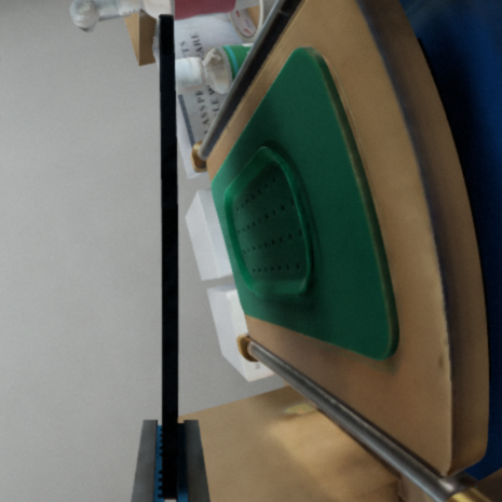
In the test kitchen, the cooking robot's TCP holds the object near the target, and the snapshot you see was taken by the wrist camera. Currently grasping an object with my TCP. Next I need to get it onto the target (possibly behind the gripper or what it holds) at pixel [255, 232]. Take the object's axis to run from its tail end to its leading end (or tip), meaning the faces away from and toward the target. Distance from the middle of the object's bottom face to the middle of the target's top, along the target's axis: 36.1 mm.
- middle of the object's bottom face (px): [176, 254]
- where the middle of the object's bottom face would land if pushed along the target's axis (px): [266, 232]
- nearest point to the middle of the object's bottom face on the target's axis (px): [172, 252]

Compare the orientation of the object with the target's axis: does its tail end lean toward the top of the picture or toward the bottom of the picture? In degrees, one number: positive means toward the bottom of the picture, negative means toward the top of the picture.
-14

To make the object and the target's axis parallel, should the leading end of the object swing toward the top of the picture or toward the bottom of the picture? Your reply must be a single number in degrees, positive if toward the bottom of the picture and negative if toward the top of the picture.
-14

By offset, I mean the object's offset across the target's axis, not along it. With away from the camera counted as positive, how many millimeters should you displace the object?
15.4 mm

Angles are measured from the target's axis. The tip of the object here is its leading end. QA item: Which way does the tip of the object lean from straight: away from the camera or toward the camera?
The tip leans 3° toward the camera.

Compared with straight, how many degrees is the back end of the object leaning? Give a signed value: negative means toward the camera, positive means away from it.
+3°
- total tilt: 15°
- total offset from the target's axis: 15.4 mm
